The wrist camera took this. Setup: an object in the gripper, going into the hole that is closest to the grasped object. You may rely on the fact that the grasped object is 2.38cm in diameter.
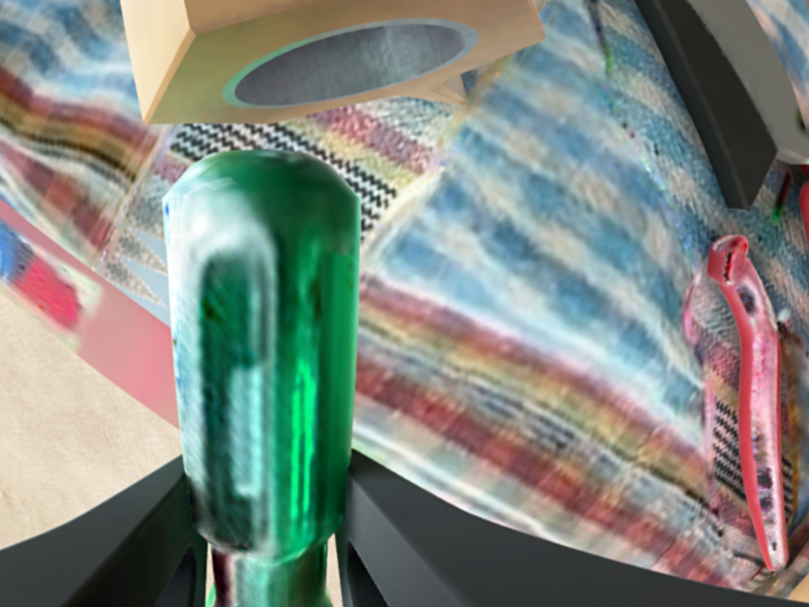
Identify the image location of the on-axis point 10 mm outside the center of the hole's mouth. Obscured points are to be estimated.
[371, 152]
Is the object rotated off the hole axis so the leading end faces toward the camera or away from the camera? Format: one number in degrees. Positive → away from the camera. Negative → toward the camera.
+2
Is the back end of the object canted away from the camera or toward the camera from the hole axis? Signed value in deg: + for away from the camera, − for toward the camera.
-2
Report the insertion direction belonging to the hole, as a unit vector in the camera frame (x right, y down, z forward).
[-0.23, -0.96, -0.14]
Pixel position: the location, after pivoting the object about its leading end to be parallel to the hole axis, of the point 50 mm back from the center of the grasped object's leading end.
[344, 512]
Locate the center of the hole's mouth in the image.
[350, 70]
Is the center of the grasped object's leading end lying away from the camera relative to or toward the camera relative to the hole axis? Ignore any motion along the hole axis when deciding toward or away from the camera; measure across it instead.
away
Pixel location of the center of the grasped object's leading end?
[260, 156]
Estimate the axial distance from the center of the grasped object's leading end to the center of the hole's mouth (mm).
7 mm
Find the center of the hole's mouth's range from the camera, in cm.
5.8 cm
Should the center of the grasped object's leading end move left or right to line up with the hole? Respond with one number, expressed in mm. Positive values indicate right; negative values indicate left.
+13
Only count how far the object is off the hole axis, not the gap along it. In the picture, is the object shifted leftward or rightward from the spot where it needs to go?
It's shifted leftward.
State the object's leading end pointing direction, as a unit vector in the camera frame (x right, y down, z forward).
[0.00, -0.99, -0.12]
